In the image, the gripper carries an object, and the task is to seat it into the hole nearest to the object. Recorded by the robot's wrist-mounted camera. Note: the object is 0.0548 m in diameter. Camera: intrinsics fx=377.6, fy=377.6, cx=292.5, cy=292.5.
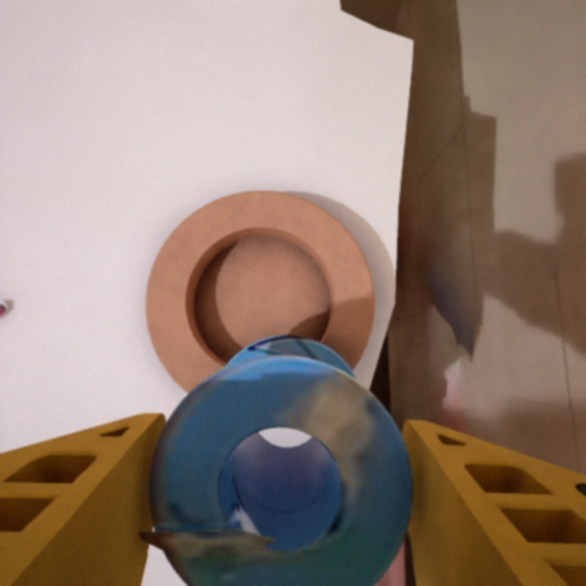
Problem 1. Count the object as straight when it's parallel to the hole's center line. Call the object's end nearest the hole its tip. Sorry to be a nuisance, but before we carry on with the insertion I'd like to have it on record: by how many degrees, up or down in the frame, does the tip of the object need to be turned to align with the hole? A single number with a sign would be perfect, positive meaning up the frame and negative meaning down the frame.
-6°
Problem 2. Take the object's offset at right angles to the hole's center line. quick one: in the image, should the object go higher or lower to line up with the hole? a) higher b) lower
a
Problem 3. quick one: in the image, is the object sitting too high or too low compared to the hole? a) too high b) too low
b
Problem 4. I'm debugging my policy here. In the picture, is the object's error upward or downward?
Downward
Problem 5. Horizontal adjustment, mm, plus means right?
-11 mm
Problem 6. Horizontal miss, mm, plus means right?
11 mm
